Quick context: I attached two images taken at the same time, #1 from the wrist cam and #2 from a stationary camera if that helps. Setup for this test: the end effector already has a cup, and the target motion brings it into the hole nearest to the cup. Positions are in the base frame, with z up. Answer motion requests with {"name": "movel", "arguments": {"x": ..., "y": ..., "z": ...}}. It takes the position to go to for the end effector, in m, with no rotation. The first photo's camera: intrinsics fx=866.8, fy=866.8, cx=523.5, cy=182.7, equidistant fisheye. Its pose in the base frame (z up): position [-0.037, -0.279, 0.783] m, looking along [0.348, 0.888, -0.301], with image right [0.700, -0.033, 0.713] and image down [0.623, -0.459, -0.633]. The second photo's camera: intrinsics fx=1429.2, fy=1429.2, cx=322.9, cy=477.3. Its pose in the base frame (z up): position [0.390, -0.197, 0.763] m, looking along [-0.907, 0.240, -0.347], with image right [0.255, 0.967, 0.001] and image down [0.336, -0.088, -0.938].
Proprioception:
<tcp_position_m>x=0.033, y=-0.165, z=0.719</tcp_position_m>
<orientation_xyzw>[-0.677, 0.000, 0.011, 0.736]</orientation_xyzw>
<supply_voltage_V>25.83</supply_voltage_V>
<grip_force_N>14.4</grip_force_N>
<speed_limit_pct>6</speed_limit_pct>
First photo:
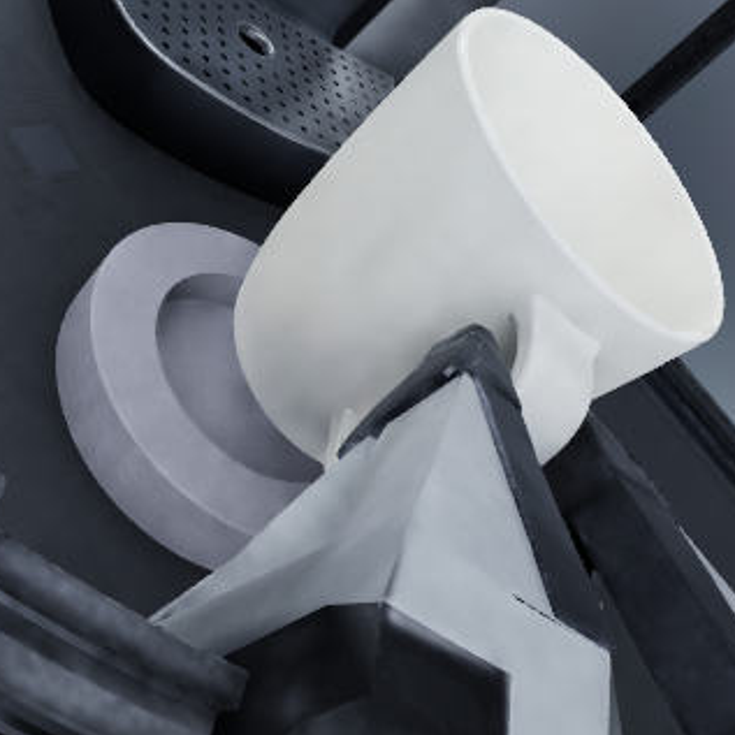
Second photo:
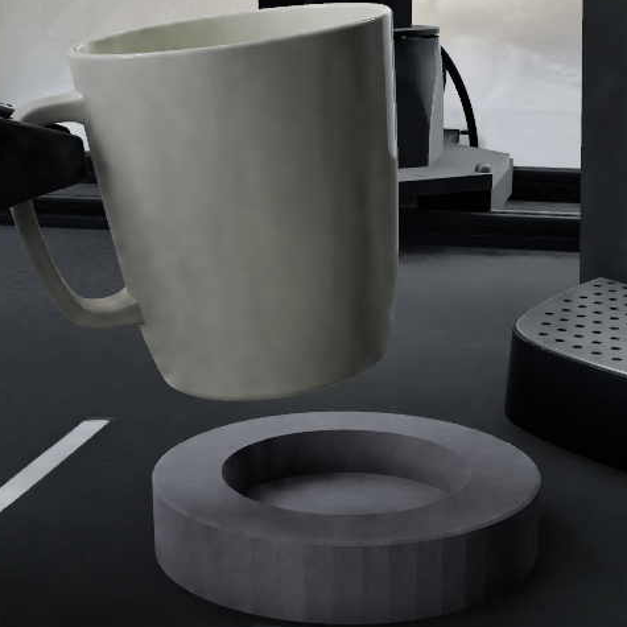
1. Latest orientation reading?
[-0.677, 0.000, 0.011, 0.736]

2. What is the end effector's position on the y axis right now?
-0.165 m

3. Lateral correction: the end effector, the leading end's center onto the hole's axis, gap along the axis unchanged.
{"name": "movel", "arguments": {"x": 0.029, "y": -0.144, "z": 0.719}}

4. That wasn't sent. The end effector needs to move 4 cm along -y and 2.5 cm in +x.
{"name": "movel", "arguments": {"x": 0.058, "y": -0.205, "z": 0.719}}
